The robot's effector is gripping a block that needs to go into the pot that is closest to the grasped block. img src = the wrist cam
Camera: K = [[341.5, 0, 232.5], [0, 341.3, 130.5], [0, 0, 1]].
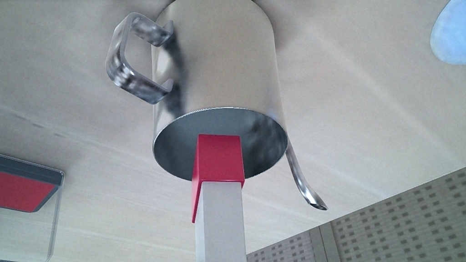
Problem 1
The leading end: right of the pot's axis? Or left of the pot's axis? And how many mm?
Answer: left, 3.8 mm
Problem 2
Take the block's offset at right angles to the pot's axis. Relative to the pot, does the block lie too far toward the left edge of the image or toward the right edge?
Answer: It lies too far toward the left edge.
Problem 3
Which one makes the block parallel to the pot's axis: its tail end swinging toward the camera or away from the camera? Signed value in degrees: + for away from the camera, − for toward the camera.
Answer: 2
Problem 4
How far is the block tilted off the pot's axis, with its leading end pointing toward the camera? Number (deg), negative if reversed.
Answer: -2
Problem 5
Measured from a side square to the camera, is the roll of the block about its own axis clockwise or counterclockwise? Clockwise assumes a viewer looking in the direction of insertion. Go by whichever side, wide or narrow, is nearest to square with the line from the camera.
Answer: clockwise
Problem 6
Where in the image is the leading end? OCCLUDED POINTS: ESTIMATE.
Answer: (214, 160)
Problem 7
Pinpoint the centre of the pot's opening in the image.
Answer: (221, 151)
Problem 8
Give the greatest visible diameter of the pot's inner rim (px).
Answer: 133 px
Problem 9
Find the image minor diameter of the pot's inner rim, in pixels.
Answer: 74 px
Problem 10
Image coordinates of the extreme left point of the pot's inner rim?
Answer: (155, 155)
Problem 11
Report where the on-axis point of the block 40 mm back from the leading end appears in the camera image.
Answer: (218, 246)
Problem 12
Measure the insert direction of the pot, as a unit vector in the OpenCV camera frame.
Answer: [-0.08, -0.80, 0.60]
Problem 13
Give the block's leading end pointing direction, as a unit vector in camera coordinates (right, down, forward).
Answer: [-0.07, -0.77, 0.63]
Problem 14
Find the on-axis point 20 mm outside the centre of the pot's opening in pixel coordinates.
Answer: (224, 189)
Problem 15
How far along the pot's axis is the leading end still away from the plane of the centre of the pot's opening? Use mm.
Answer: 5.4 mm
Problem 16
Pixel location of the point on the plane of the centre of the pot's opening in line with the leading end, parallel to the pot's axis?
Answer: (213, 150)
